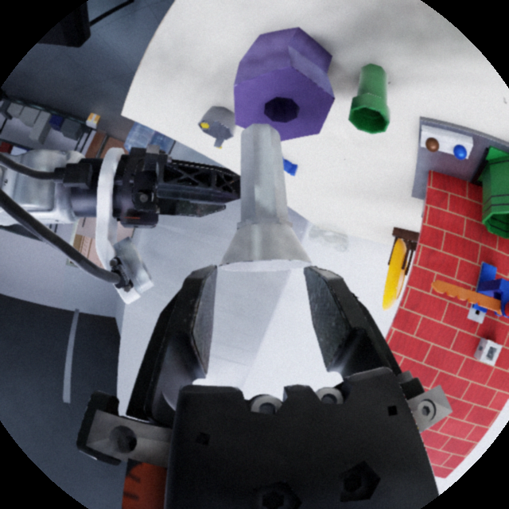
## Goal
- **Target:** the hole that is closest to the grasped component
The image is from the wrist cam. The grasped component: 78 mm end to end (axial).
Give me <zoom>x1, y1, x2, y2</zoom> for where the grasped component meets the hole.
<zoom>120, 60, 350, 290</zoom>
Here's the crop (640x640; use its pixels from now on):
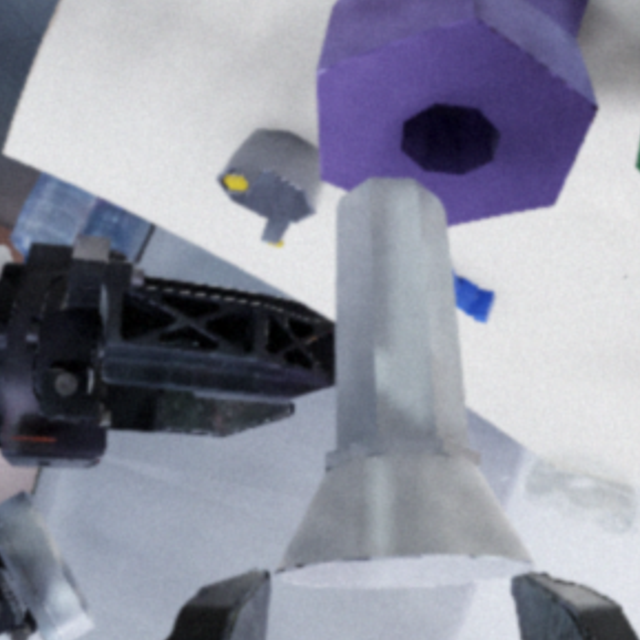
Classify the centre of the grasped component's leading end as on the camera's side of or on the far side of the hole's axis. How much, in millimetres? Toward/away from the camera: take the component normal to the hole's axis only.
2.5 mm to the camera's side
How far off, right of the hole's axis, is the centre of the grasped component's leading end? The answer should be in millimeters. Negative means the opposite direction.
-13.5
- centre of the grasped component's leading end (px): (388, 209)
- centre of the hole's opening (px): (450, 141)
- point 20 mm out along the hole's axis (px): (451, 195)
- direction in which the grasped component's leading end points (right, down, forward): [-0.03, -0.99, 0.17]
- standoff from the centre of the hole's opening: 27.8 mm
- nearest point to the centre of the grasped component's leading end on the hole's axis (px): (451, 219)
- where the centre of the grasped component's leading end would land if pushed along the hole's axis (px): (394, 131)
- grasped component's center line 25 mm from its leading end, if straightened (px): (382, 301)
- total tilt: 5°
